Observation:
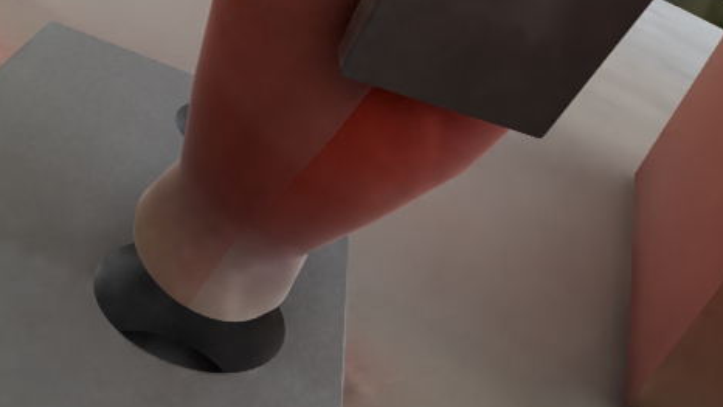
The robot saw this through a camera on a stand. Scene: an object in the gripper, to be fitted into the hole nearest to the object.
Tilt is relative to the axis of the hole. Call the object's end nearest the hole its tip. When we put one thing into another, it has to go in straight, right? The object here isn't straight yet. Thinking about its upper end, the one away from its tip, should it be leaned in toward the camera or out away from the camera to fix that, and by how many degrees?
Out away from the camera, 8 degrees.

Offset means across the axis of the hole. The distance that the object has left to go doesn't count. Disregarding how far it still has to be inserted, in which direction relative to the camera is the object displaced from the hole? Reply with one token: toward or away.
away

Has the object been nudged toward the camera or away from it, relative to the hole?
Away from it

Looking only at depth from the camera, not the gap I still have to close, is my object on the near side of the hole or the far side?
It's on the far side.

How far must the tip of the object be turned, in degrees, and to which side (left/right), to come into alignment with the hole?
12 degrees, right

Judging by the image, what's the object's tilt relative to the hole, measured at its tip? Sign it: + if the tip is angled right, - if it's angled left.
-12°
